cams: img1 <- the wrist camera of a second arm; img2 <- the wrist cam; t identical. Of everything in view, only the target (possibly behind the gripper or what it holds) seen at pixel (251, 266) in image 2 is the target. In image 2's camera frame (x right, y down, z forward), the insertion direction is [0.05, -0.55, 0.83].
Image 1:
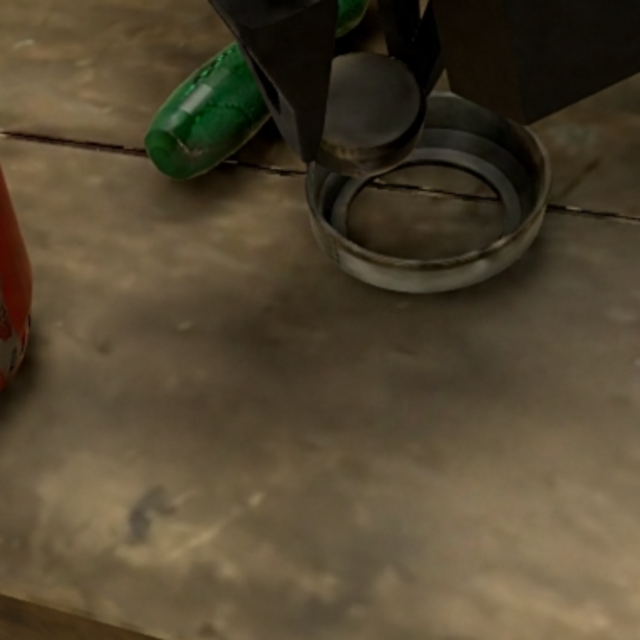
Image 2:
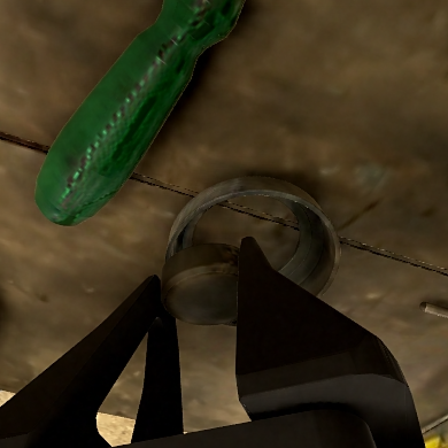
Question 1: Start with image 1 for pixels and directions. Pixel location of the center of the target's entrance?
(426, 173)
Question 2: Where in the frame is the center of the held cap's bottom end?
(359, 125)
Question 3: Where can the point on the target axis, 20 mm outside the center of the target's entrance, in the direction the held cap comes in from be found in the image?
(428, 115)
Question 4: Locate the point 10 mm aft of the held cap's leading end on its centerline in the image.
(362, 102)
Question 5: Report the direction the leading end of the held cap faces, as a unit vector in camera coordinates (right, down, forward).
[0.15, 0.33, 0.93]
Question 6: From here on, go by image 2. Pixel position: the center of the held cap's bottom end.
(208, 273)
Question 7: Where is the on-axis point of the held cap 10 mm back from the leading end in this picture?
(211, 299)
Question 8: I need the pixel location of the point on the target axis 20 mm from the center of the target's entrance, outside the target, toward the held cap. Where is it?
(259, 304)
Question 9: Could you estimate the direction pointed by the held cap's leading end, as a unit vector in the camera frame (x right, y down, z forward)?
[-0.02, -0.72, 0.69]
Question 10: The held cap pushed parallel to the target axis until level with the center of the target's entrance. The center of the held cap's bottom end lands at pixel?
(206, 250)
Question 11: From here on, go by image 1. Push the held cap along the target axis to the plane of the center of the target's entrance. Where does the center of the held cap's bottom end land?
(360, 161)
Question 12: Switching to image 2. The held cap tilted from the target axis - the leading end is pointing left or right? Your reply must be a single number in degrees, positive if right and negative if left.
-1
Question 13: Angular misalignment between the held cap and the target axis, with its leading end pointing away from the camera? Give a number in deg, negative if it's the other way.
-13
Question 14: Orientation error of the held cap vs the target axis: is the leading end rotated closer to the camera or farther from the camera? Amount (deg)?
closer, 13°
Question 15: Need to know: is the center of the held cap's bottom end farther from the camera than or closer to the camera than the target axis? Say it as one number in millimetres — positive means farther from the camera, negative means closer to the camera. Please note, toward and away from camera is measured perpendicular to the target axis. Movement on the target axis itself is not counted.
-10
